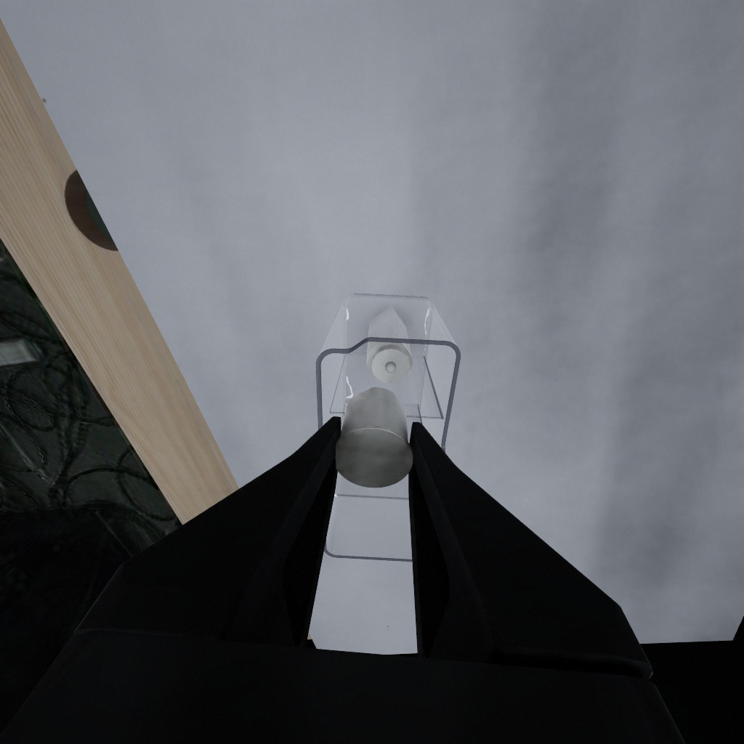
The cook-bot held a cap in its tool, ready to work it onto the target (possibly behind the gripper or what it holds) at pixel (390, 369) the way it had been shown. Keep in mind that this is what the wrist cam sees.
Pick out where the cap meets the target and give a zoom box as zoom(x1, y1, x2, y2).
zoom(300, 330, 460, 490)
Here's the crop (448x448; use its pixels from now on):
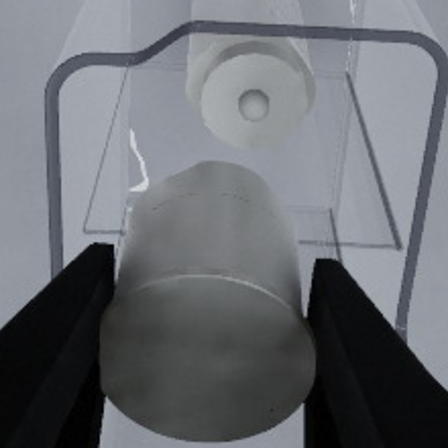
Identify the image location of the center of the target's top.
(253, 112)
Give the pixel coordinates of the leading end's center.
(212, 232)
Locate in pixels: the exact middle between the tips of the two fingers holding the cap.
(212, 287)
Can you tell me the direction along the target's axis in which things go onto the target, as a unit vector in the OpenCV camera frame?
[0.03, -0.44, 0.90]
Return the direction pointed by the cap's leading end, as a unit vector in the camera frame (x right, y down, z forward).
[0.05, -0.49, 0.87]
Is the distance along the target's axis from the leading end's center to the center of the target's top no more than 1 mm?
no
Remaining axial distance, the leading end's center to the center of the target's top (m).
0.034 m
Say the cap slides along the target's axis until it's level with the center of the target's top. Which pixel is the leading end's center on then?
(216, 124)
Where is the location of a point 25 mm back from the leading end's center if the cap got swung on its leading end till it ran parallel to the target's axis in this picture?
(208, 349)
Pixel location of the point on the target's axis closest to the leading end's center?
(258, 217)
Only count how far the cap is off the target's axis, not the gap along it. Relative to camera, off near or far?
Far
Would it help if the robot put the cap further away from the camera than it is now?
No
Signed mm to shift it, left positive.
-7 mm
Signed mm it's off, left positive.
7 mm
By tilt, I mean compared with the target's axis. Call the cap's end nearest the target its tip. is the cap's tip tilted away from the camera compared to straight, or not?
no
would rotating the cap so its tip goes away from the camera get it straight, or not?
yes
